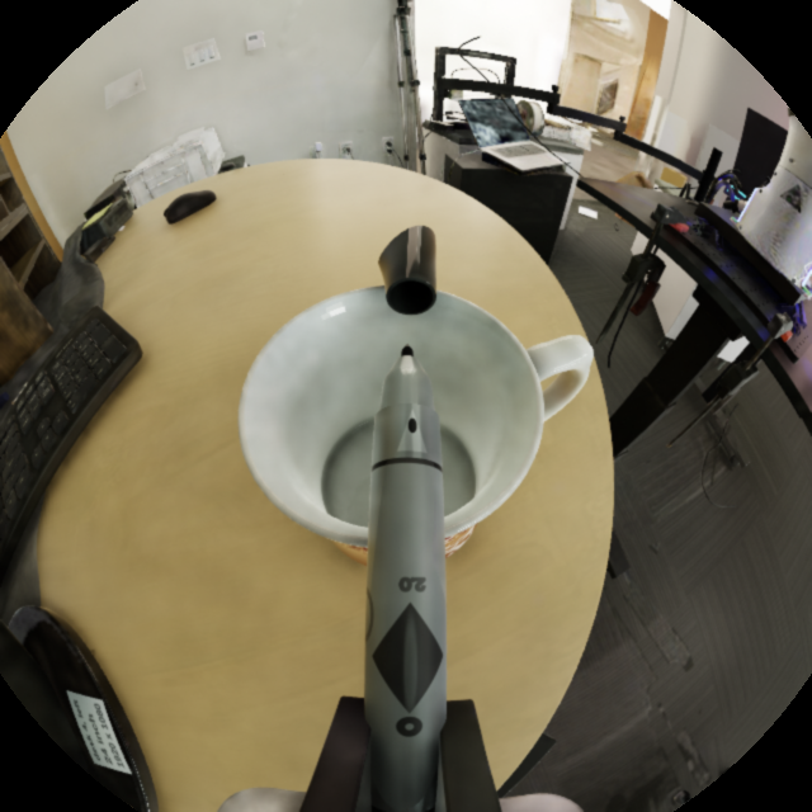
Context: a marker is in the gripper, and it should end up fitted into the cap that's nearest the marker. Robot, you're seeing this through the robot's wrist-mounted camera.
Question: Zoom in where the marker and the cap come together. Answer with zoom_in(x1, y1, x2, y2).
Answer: zoom_in(310, 230, 530, 450)
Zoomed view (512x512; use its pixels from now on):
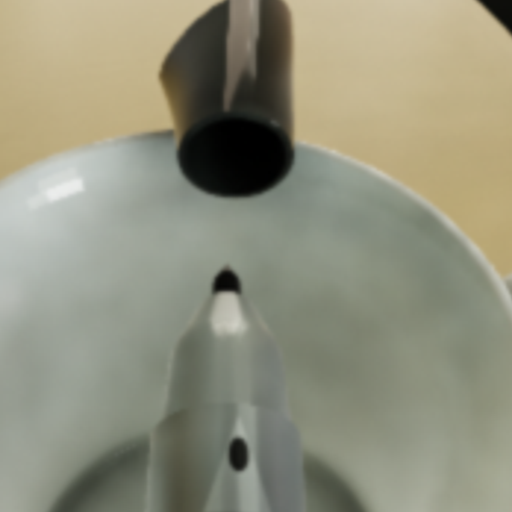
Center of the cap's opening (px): x=235, y=157
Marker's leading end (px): x=227, y=263
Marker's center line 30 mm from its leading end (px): x=225, y=497
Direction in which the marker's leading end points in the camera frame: [0.01, -0.85, 0.53]
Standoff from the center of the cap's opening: 22 mm
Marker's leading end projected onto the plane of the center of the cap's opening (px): x=230, y=144

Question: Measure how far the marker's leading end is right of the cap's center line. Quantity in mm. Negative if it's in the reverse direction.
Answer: -1

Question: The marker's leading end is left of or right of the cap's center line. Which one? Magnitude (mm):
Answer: Left, 1 mm

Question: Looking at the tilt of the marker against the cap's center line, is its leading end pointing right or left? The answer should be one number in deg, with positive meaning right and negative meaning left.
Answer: -1

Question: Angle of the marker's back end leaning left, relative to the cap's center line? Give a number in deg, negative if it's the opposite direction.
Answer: -1

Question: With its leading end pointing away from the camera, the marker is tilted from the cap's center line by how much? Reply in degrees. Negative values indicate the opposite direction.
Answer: +1

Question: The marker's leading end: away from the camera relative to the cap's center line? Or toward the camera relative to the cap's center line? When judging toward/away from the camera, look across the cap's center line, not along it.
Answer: Toward

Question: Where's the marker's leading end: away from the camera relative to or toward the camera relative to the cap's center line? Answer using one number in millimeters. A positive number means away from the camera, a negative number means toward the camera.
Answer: -2
